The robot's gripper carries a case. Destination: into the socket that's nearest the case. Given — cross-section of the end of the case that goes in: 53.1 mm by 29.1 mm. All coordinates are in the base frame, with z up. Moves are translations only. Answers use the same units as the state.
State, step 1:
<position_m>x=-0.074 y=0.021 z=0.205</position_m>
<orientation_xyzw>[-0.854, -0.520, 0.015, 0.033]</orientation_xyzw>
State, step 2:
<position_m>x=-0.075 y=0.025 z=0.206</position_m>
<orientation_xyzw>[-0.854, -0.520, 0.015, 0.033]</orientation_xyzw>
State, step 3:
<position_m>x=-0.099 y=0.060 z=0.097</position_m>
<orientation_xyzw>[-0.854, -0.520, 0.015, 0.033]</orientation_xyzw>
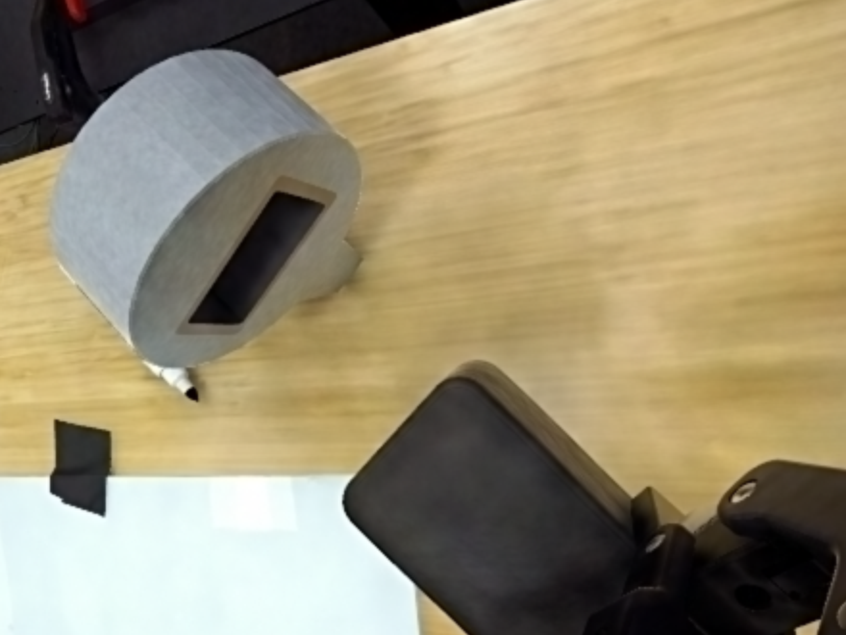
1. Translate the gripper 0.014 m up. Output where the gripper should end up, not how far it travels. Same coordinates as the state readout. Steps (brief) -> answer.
Now at x=-0.099 y=0.060 z=0.097
Move by x=0.000 y=0.000 z=0.014
x: -0.099 + 0.000 = -0.099
y: 0.060 + 0.000 = 0.060
z: 0.097 + 0.014 = 0.111
Answer: x=-0.099 y=0.060 z=0.111

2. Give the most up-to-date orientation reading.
[-0.854, -0.520, 0.015, 0.033]

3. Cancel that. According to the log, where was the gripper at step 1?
x=-0.074 y=0.021 z=0.205
